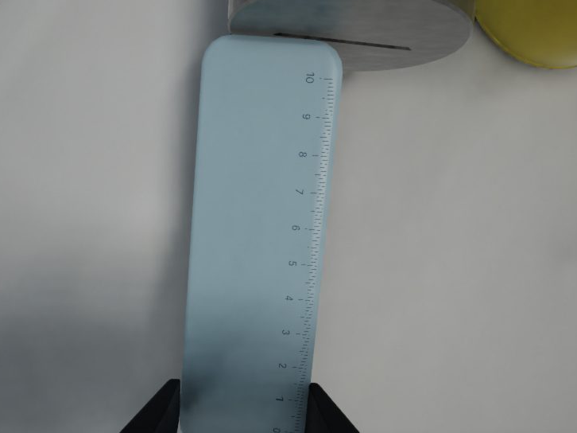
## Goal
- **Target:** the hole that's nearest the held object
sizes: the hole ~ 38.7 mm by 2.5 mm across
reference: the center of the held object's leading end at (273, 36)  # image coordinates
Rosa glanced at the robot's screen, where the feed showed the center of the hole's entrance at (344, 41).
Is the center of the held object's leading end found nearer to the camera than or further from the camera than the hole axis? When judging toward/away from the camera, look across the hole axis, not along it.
Nearer

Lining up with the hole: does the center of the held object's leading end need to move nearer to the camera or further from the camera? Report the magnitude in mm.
4 mm further

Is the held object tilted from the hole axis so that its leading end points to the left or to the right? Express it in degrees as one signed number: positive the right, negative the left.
1

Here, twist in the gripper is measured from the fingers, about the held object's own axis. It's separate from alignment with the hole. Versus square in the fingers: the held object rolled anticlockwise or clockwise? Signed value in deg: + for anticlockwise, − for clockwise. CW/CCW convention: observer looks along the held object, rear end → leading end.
10

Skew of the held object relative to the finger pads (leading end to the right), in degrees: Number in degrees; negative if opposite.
1

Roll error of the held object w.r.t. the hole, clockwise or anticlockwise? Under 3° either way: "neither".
Anticlockwise
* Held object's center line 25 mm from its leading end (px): (265, 132)
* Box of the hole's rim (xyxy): [273, 33, 411, 49]
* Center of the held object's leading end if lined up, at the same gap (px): (343, 46)
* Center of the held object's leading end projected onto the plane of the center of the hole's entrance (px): (274, 32)
